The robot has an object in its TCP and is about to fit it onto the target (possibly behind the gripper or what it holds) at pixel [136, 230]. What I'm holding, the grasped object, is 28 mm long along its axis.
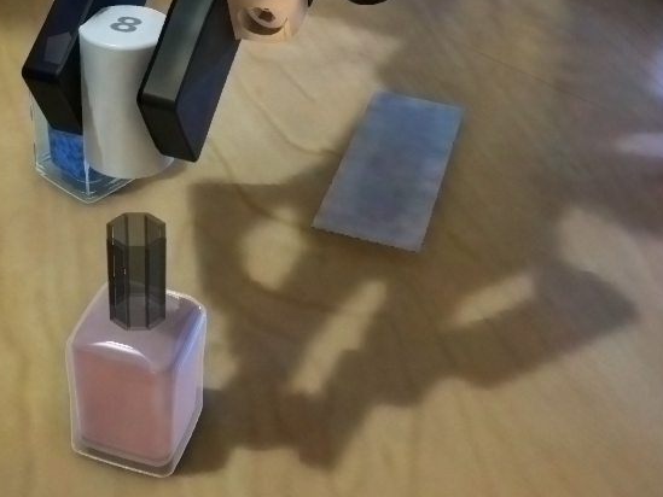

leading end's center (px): (129, 153)
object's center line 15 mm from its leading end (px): (128, 86)
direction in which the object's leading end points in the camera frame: [-0.05, 0.77, 0.63]
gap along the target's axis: 21 mm
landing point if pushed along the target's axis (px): (130, 238)
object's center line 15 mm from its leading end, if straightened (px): (128, 87)
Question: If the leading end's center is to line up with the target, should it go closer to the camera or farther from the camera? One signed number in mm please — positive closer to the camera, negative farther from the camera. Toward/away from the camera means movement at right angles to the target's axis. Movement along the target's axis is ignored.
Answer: -3
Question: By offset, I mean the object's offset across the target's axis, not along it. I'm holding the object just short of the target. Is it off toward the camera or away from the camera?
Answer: It's off toward the camera.
